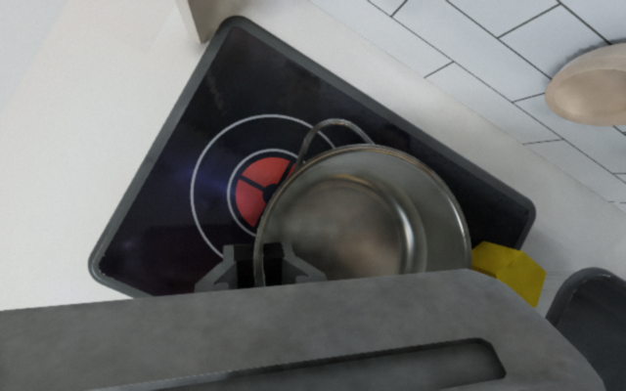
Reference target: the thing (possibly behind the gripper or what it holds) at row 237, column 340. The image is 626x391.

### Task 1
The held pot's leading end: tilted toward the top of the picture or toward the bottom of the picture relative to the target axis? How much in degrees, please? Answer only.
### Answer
7° down
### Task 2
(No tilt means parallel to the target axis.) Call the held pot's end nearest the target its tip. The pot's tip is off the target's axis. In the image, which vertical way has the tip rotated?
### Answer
Down
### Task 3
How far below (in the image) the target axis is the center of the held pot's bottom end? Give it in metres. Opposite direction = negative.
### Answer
+0.0063
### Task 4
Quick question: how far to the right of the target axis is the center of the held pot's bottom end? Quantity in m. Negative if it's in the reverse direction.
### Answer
-0.0037
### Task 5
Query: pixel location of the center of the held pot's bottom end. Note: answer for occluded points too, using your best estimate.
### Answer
[340, 250]
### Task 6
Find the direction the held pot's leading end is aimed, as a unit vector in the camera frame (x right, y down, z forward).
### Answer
[-0.23, 0.07, 0.97]
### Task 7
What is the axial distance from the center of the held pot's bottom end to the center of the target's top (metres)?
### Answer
0.0120
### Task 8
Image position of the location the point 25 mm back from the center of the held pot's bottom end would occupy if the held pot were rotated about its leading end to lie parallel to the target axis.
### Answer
[351, 258]
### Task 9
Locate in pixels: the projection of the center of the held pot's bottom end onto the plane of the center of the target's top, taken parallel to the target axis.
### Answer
[335, 246]
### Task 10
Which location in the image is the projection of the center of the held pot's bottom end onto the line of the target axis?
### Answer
[345, 240]
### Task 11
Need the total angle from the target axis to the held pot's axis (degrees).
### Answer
7
